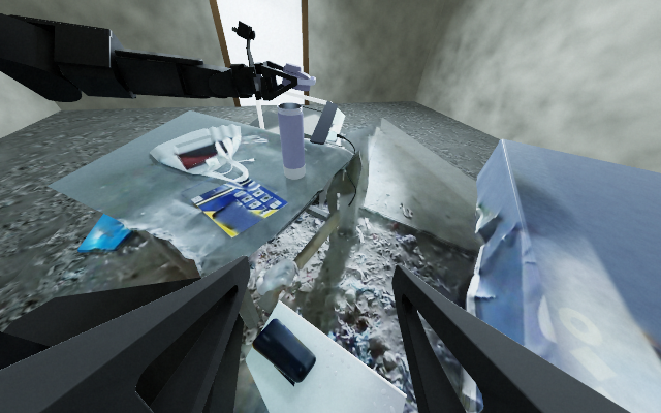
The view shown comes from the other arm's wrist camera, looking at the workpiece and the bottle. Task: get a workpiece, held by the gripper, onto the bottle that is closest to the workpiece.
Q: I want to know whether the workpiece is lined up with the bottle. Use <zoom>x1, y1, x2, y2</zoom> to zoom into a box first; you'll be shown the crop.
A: <zoom>250, 30, 360, 140</zoom>
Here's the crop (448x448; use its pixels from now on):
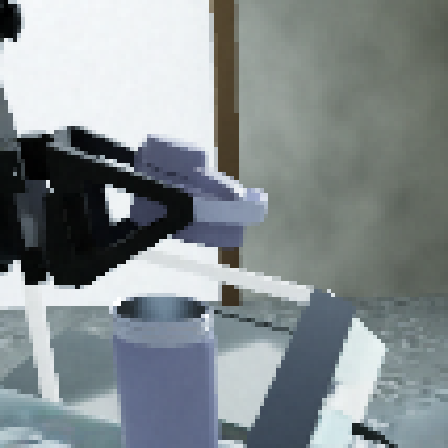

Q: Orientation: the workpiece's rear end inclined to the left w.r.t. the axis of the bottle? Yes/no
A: no
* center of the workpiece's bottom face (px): (187,231)
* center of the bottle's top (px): (161,307)
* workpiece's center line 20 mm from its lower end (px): (191,194)
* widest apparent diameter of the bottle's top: 101 px
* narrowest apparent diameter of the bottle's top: 29 px
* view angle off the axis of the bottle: 75°
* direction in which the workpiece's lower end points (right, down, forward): [-0.23, 0.75, 0.62]
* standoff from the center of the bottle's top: 41.4 mm
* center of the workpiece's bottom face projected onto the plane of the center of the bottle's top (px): (190,303)
